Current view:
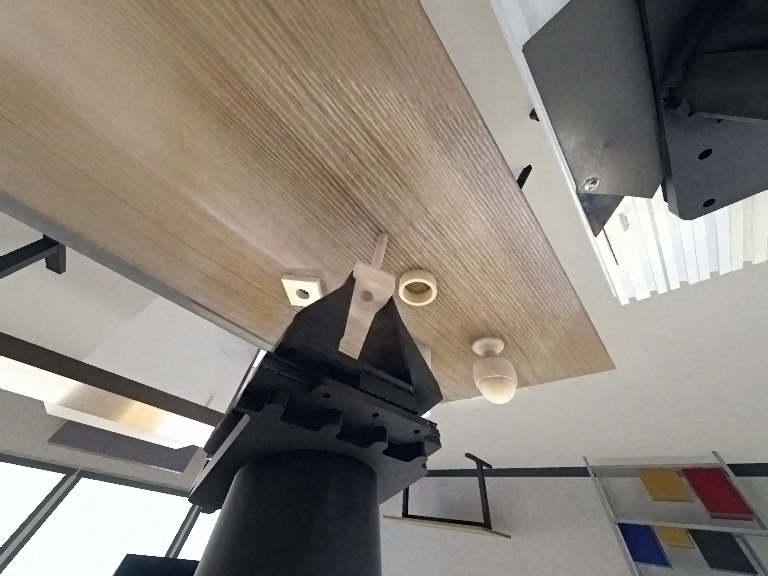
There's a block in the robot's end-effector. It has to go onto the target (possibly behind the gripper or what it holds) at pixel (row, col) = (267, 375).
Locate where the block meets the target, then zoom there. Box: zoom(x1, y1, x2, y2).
zoom(320, 230, 420, 330)
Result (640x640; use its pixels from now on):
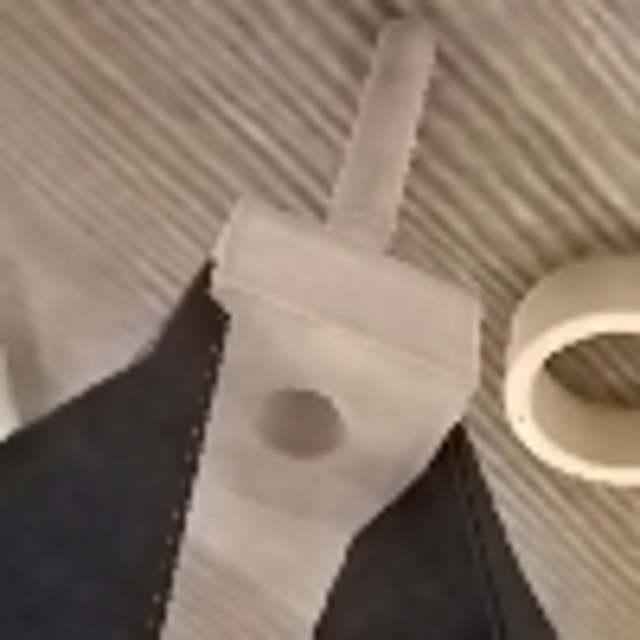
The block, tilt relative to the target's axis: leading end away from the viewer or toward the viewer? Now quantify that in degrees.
away, 3°
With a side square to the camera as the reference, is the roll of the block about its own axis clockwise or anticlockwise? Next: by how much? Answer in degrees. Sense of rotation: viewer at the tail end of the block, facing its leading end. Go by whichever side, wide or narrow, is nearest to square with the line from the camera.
clockwise, 14°
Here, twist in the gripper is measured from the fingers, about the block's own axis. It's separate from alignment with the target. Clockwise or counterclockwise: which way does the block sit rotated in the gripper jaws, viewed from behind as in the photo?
Counterclockwise
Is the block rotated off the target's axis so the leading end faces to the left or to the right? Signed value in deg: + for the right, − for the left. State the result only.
-2
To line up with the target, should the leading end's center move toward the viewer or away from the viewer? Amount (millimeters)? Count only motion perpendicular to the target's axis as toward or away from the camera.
away, 2.8 mm
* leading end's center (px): (318, 334)
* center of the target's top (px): (355, 241)
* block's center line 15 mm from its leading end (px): (301, 420)
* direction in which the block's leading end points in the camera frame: [0.08, -0.64, 0.76]
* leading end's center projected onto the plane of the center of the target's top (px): (347, 222)
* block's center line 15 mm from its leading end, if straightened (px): (294, 424)
